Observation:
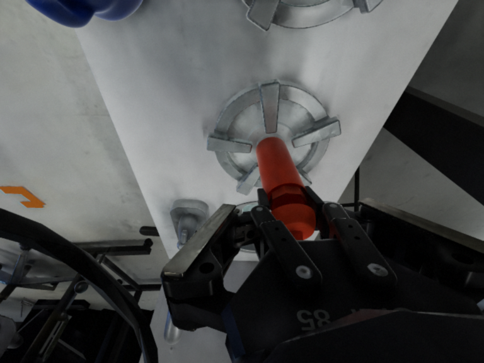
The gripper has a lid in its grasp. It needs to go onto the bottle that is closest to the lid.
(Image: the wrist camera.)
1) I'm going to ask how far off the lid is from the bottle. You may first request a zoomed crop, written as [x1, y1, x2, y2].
[230, 160, 330, 260]
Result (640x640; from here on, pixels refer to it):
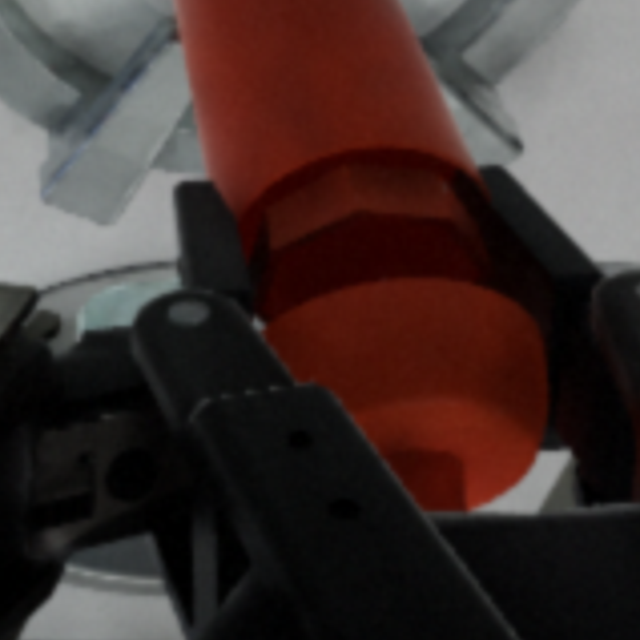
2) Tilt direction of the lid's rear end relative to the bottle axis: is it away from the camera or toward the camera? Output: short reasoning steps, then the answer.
If it were straight, the lid would be seen about 54° from end-on
It's seen about 58° from end-on
Its rear end leans 58 - 54 = 4° away from the camera, so its leading end points toward the camera
Answer: Away
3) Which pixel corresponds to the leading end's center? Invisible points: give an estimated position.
(384, 369)
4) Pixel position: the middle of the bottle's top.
(370, 292)
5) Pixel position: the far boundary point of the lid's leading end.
(402, 443)
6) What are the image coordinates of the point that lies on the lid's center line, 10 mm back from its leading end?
(400, 446)
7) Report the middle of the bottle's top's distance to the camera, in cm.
15.4 cm
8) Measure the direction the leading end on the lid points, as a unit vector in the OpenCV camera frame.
[-0.01, -0.72, 0.69]
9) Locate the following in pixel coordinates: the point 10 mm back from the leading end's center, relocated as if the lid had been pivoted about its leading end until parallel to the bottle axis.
(401, 443)
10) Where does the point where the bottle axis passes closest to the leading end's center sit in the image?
(389, 368)
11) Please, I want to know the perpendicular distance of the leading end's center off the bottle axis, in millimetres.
0.6 mm
